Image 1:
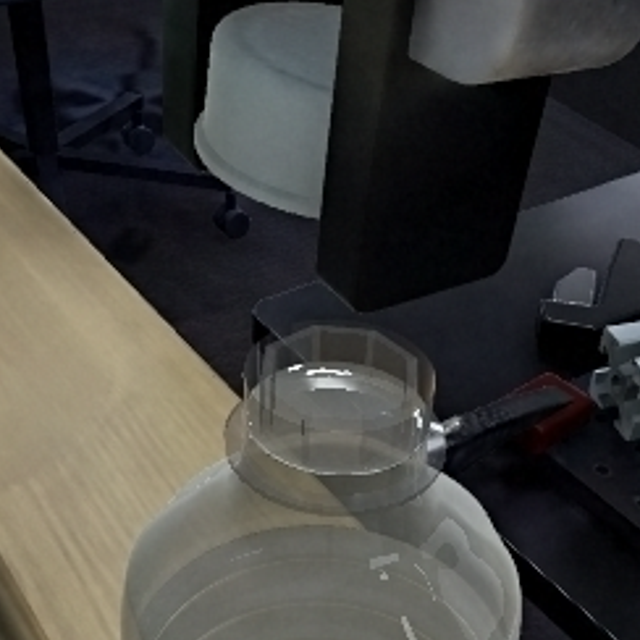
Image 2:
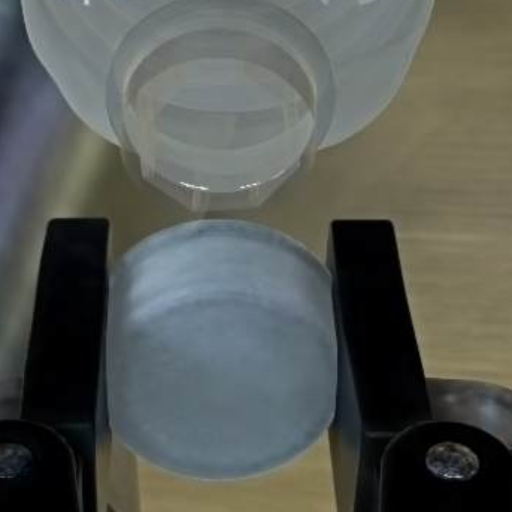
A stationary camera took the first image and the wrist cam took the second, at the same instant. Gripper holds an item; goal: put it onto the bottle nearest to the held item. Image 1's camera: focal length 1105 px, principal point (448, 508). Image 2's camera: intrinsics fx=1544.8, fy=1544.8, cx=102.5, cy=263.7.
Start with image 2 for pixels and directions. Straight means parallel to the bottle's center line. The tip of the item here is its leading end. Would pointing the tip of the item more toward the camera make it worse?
No
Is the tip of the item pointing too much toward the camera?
No
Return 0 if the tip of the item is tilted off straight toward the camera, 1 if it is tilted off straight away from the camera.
1
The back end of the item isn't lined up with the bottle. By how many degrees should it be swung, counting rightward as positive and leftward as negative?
-3°
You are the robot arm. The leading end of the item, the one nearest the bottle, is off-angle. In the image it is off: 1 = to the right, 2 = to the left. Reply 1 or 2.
2
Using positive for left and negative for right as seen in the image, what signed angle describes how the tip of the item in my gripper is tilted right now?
3°
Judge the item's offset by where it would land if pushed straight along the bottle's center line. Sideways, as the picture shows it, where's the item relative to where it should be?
Too far right
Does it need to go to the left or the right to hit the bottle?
left
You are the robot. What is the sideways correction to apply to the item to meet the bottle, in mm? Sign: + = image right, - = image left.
-1.0 mm
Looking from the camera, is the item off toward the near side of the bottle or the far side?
Far side
